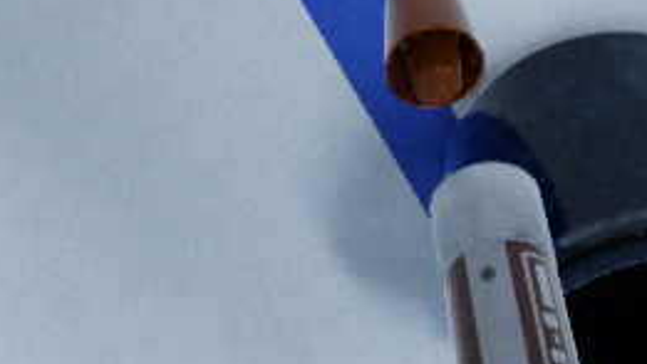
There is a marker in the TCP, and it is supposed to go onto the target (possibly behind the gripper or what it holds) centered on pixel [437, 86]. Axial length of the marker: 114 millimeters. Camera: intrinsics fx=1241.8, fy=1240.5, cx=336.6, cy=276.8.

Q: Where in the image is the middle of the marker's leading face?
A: [484, 201]
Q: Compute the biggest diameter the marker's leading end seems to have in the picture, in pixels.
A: 111
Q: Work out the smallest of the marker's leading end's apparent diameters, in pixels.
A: 77
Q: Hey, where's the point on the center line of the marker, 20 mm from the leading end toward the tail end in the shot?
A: [502, 293]
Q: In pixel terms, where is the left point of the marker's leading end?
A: [430, 212]
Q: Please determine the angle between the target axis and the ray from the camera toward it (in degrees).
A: 37.2
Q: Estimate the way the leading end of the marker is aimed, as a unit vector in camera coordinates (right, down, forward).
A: [-0.06, -0.74, 0.67]
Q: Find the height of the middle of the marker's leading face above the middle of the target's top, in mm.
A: 33.3
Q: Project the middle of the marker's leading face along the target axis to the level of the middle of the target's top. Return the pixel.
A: [460, 79]
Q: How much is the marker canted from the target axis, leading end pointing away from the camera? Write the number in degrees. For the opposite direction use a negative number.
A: -2.4
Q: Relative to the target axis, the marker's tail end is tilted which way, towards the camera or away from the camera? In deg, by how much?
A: 2.4 deg away
